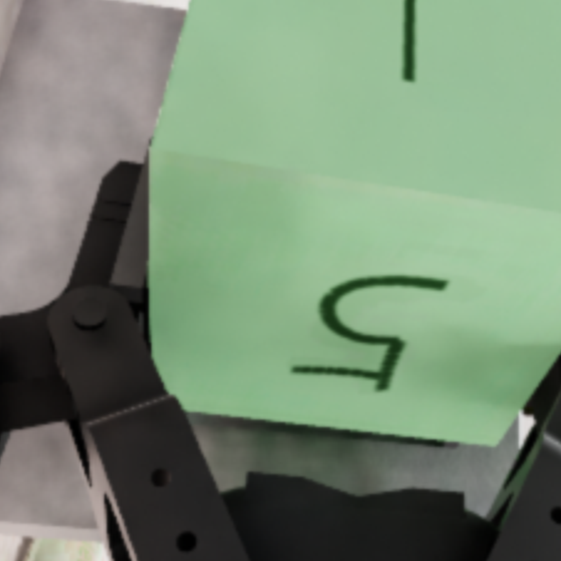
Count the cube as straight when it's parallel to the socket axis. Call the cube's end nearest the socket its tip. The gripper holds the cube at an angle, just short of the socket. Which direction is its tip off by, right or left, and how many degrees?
Left, 2 degrees
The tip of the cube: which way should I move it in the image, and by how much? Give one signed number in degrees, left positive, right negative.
-2°
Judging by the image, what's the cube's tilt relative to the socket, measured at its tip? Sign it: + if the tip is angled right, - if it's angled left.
-2°
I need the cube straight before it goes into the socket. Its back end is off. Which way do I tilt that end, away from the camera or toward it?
Toward the camera.
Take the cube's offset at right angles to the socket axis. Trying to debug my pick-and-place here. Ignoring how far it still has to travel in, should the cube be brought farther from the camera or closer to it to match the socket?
Farther
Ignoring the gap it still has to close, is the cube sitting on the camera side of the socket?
Yes
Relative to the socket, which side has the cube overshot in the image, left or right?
Right
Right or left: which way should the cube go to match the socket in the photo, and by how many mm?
Left, 4.9 mm
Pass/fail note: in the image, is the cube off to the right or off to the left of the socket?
Off to the right
